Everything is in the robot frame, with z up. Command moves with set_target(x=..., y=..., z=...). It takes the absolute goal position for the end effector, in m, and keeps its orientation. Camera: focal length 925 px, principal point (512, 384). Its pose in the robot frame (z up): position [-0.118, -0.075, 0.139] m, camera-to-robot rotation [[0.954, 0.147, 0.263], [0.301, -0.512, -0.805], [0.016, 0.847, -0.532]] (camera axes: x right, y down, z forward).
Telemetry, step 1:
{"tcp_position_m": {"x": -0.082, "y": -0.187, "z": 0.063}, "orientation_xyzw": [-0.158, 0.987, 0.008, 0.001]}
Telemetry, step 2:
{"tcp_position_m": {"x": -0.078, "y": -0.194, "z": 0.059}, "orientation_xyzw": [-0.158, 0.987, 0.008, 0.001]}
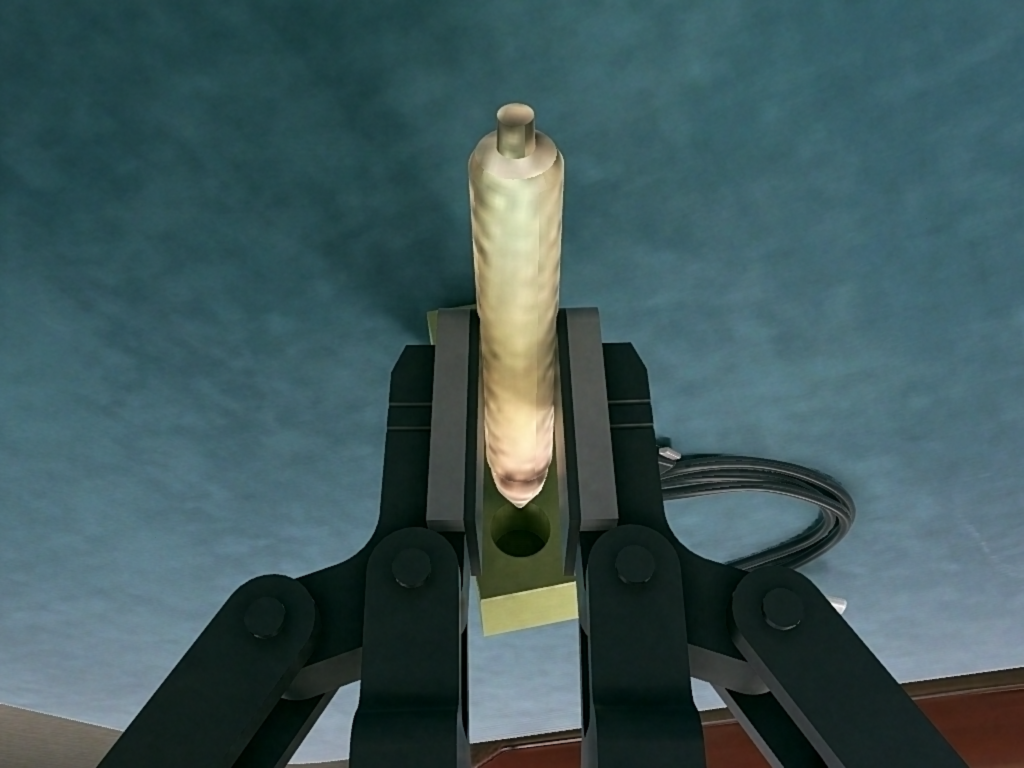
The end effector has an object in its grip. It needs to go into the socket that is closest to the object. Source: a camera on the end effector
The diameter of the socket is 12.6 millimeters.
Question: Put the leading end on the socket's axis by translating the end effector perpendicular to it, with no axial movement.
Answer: set_target(x=-0.078, y=-0.194, z=0.063)
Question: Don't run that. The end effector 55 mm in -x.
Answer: set_target(x=-0.133, y=-0.194, z=0.059)
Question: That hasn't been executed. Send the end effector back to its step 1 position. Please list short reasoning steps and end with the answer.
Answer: Now at {"x": -0.078, "y": -0.194, "z": 0.059}
Move by {"x": -0.004, "y": 0.007, "z": 0.004}
x: -0.078 - 0.004 = -0.082
y: -0.194 + 0.007 = -0.187
z: 0.059 + 0.004 = 0.063
Final answer: set_target(x=-0.082, y=-0.187, z=0.063)
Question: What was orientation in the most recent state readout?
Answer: [-0.158, 0.987, 0.008, 0.001]
